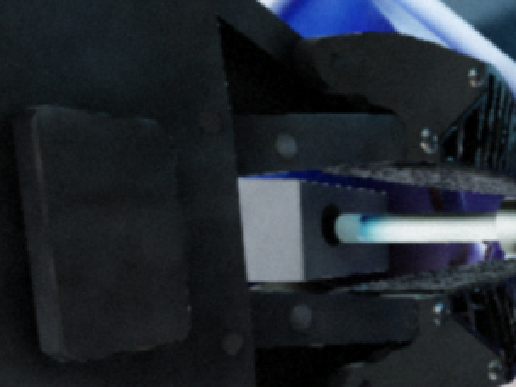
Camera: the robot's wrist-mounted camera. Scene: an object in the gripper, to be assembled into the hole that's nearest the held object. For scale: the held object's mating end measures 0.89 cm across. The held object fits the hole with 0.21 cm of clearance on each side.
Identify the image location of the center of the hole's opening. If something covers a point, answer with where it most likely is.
[332, 225]
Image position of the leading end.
[345, 228]
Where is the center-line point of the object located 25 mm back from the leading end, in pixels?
[422, 227]
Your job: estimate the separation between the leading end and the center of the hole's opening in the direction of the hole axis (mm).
2
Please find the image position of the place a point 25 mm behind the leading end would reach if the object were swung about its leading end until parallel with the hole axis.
[429, 228]
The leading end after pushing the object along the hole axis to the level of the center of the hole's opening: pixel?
[336, 228]
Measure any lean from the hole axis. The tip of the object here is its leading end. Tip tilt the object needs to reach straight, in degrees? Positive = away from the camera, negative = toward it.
-11°
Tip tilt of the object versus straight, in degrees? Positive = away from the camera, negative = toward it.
+11°
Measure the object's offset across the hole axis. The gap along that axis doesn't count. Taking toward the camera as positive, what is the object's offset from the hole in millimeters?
-3 mm
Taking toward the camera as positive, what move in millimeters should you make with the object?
3 mm
